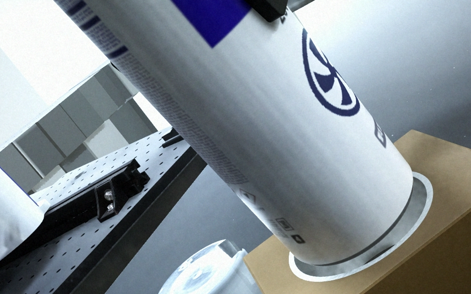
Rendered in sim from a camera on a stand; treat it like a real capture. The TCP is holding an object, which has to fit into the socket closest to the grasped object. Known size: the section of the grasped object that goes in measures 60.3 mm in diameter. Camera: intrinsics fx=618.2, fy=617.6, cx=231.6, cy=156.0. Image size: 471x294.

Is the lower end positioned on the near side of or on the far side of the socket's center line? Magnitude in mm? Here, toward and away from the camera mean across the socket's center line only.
0.8 mm to the far side
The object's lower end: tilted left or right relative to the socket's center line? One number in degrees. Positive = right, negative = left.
5.0
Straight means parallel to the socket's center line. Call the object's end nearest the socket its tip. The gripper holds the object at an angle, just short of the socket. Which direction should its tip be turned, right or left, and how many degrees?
Left, 5.0 degrees
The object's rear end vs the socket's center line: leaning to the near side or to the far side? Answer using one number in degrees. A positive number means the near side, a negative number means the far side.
6.2
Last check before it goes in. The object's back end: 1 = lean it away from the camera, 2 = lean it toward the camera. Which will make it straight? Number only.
1
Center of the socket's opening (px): (357, 222)
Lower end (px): (351, 211)
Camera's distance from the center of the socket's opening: 26.6 cm
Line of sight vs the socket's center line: 62.4 deg
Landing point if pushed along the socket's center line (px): (358, 221)
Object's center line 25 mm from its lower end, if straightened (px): (319, 165)
